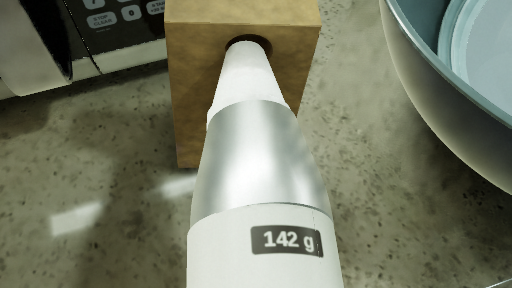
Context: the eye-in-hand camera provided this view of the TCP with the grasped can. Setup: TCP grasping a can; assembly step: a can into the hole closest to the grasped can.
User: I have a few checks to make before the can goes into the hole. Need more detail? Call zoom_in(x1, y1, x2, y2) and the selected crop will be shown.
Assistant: zoom_in(120, 10, 320, 210)
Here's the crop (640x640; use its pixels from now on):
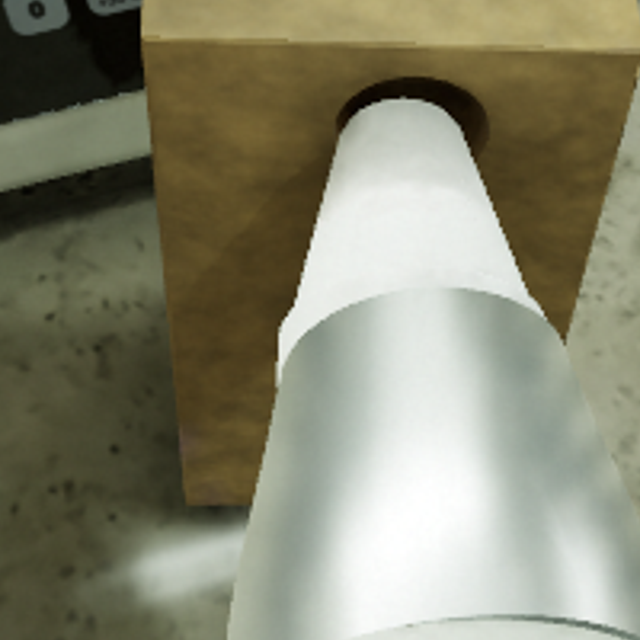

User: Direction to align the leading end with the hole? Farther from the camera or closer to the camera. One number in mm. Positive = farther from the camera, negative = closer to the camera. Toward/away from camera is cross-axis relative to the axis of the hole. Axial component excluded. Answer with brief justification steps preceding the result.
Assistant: Leading end at [400, 131], hole at [411, 132]
Gap along the axis ≈ 2.1 mm
Pushed straight in, it lands at [399, 121]
Its miss has a component of 12.4 px closer to the camera
Scale that way ≈ 4.8 px/mm
Offset = 12.4 / 4.8 = 2.6 mm
Answer: 2.6

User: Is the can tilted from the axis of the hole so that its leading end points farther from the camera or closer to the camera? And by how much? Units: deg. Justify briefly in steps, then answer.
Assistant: If it were straight, the can would be seen about 46° from end-on
It's seen about 46° from end-on
Its tail end leans 46 - 46 = 0°
Answer: 0 degrees

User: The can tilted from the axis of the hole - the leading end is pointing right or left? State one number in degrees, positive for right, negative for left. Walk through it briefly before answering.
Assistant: Leading end at [400, 131]
50 mm back along its center line: [421, 413]
If it were straight, that would be at [420, 412]
The difference has a component of 1.1 px right
At about 7.73 px/mm, that's 1.1 / 7.73 = 0.1 mm
Its tail end leans asin(0.1 / 50) = 0° that way
Answer: 0

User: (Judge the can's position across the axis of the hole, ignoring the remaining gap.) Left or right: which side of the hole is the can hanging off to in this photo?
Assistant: left

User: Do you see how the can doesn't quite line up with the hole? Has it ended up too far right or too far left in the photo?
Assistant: It's ended up too far left.

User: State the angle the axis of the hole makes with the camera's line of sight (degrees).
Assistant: 46 degrees

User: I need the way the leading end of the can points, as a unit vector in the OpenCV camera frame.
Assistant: [-0.07, -0.84, 0.54]
